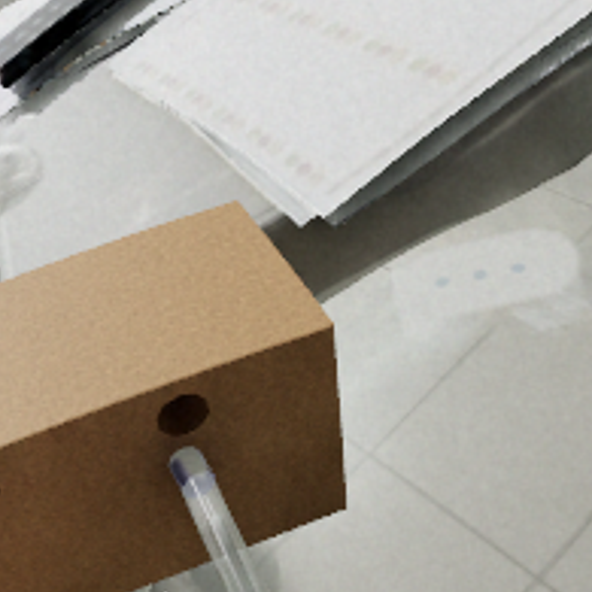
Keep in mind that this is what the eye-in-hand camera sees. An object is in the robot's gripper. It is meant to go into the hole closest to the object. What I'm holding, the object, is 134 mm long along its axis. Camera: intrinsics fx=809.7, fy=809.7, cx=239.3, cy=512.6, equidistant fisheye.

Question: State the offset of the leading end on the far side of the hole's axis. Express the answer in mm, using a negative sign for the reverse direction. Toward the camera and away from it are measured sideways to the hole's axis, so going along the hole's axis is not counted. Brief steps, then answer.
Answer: Leading end at (184, 459), hole at (183, 415)
Gap along the axis ≈ 3.7 mm
Pushed straight in, it lands at (179, 448)
Its miss has a component of 29.2 px further from the camera
Scale that way ≈ 3.11 px/mm
Offset = 29.2 / 3.11 = 9.4 mm
Answer: 9.4
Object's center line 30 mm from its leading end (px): (229, 557)
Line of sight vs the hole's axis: 44 degrees
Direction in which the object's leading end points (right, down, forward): [-0.35, -0.71, 0.61]
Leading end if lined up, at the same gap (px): (188, 425)
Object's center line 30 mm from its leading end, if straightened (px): (228, 558)
